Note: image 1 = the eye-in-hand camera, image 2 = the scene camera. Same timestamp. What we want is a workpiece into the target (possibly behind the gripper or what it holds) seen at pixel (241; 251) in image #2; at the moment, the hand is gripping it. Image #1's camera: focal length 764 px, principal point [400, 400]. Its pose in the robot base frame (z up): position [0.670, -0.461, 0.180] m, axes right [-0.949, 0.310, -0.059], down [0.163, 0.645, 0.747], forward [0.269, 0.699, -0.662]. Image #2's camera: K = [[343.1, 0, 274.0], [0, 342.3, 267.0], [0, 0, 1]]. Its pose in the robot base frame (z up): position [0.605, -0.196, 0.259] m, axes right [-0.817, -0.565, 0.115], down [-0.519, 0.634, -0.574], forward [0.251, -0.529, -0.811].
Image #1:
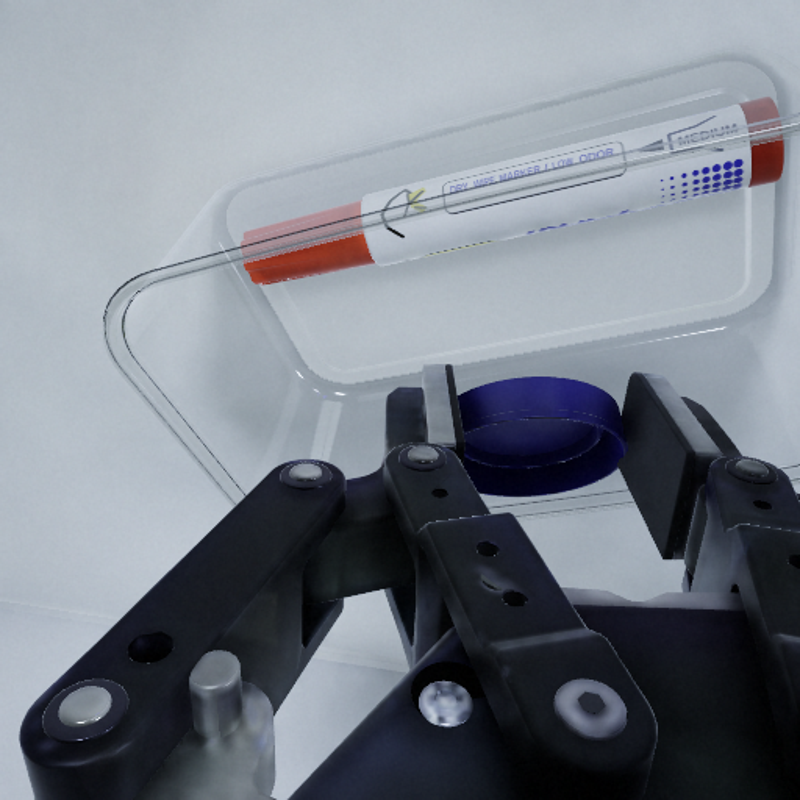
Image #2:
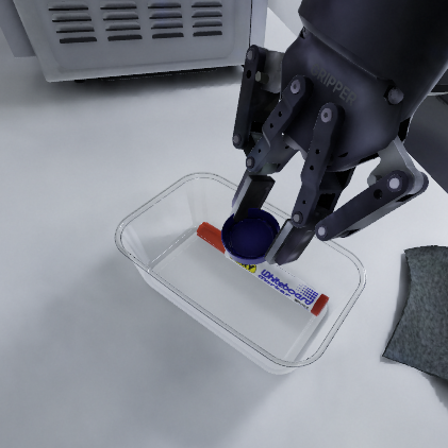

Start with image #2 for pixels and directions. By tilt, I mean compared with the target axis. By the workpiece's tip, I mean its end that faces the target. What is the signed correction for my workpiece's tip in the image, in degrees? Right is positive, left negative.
-8°
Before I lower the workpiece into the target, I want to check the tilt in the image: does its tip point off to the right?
Yes
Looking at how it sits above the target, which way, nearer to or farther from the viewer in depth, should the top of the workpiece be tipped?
Away from the viewer
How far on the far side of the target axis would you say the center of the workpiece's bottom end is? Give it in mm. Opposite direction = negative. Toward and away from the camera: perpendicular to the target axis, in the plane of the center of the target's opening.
0.8
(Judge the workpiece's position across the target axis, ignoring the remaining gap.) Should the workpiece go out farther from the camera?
No
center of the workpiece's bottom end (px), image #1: [525, 422]
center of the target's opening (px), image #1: [505, 394]
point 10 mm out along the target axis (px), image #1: [506, 426]
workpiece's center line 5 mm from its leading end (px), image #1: [527, 442]
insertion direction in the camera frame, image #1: [0.06, -0.75, 0.66]
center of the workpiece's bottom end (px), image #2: [251, 239]
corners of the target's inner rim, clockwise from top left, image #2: [102, 235], [201, 166], [373, 266], [301, 377]
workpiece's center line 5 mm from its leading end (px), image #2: [251, 236]
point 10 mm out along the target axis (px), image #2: [242, 242]
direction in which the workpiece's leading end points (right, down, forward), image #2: [0.02, 0.42, 0.91]
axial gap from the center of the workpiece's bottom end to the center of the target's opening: 13.5 mm
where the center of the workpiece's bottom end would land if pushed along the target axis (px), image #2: [250, 251]
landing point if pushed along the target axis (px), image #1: [523, 378]
